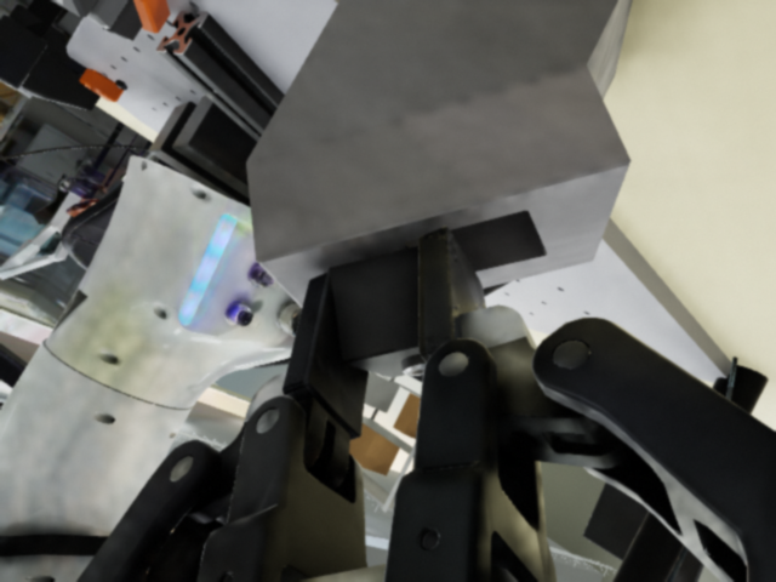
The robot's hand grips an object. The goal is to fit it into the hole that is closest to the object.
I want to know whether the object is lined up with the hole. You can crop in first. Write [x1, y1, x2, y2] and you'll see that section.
[120, 40, 590, 510]
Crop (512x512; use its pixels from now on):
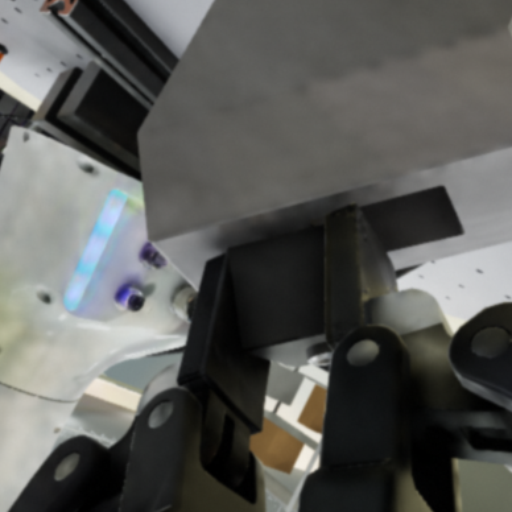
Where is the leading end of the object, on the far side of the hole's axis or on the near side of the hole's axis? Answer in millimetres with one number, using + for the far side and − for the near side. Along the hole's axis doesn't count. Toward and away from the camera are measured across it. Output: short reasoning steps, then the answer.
Leading end at (303, 251), hole at (393, 227)
Gap along the axis ≈ 2.5 mm
Pushed straight in, it lands at (301, 242)
Its miss has a component of 9.2 px to the near side
Scale that way ≈ 1.81 px/mm
Offset = 9.2 / 1.81 = 5.1 mm
So: -5.1
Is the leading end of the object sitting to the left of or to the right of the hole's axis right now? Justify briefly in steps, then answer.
Leading end at (303, 251), hole at (393, 227)
Gap along the axis ≈ 2.5 mm
Pushed straight in, it lands at (301, 242)
Its miss has a component of 92.2 px left
Scale that way ≈ 4.1 px/mm
Offset = 92.2 / 4.1 = 22.5 mm
So: Left
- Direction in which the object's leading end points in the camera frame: [-0.18, -0.90, 0.40]
